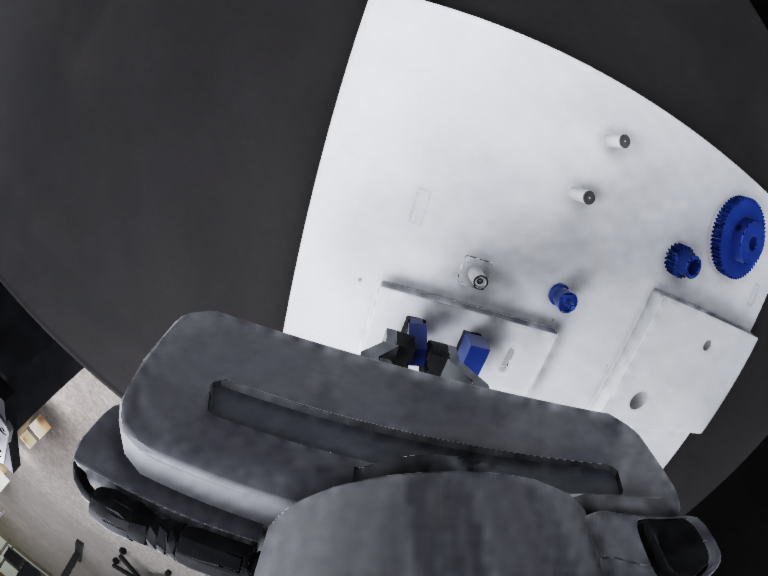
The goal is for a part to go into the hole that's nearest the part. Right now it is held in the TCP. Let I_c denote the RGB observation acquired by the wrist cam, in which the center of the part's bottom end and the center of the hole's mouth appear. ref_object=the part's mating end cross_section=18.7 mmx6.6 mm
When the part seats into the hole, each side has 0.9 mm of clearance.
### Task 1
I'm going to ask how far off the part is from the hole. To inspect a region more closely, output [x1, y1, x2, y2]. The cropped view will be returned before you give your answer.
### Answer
[350, 280, 450, 380]
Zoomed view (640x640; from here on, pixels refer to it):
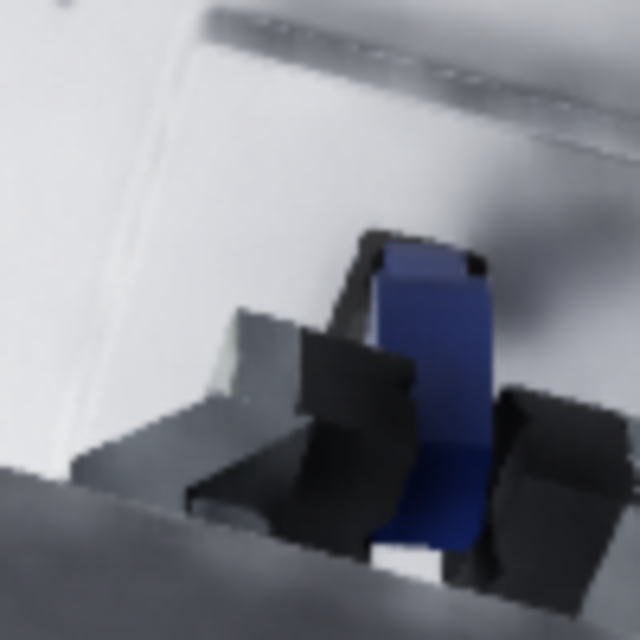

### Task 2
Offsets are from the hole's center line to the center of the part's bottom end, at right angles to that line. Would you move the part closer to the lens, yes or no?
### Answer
No

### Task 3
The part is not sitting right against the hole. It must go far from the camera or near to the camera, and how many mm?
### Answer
Far from the camera, by 4.7 mm.

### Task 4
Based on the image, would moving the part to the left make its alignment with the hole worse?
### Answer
No

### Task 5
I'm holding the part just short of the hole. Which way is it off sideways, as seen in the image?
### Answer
Right.

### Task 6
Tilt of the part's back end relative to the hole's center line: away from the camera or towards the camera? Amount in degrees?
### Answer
0 degrees

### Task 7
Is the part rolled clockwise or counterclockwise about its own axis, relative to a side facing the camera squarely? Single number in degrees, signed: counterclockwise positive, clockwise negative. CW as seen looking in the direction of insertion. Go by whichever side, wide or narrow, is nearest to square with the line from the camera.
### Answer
-10

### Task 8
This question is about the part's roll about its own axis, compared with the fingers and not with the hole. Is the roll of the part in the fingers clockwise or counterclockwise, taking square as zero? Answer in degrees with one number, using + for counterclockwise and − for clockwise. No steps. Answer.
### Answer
13

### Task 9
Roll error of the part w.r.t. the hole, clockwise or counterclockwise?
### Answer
counterclockwise

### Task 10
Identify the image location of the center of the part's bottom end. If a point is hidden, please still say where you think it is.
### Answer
(415, 339)

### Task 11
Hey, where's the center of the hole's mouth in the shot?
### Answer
(388, 353)

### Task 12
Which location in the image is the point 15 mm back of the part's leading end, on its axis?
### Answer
(422, 422)

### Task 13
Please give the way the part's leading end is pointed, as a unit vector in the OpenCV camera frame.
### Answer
[0.03, -0.35, 0.94]

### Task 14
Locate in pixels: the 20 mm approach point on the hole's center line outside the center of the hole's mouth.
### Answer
(398, 464)

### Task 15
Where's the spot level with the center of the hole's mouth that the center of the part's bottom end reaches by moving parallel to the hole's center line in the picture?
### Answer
(411, 305)

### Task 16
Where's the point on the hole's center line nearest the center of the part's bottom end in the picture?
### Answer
(391, 389)
